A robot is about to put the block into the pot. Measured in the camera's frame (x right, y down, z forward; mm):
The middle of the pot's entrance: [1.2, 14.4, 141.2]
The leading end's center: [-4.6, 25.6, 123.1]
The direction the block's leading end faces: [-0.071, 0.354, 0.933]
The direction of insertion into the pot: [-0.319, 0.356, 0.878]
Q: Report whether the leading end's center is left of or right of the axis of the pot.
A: left
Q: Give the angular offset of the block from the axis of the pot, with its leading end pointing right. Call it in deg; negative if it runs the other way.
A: 15
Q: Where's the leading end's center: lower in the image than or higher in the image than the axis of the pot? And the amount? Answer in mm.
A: 17 mm lower
